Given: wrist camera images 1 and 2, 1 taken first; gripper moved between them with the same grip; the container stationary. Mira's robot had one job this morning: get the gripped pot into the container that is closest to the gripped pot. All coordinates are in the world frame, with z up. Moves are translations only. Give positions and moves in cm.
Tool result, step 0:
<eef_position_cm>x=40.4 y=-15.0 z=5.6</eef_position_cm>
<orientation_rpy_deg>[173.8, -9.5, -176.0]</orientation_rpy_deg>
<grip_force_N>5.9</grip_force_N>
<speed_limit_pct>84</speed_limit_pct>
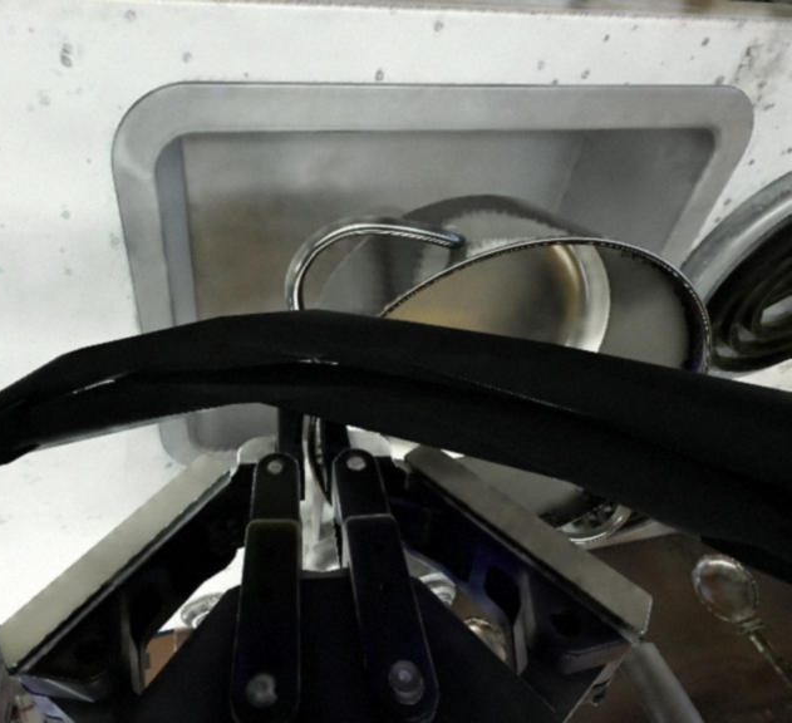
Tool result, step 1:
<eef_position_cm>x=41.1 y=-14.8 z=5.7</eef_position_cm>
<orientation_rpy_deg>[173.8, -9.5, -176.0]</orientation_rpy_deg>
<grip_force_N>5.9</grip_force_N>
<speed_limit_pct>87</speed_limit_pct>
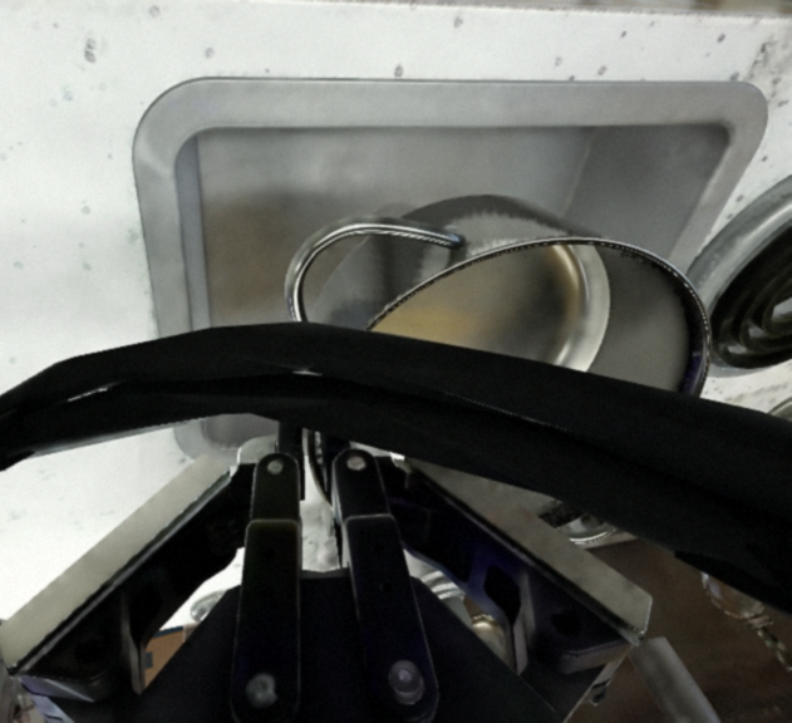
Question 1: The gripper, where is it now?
x=41.1 y=-14.8 z=5.7
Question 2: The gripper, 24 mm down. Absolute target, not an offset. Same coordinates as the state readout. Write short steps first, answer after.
Now at x=41.1 y=-14.8 z=5.7
Move by x=0.0 y=0.0 z=-2.4
x: 41.1 + 0.0 = 41.1
y: -14.8 + 0.0 = -14.8
z: 5.7 - 2.4 = 3.3
So: x=41.1 y=-14.8 z=3.3
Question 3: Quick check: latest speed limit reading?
87%
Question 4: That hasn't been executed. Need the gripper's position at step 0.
x=40.4 y=-15.0 z=5.6
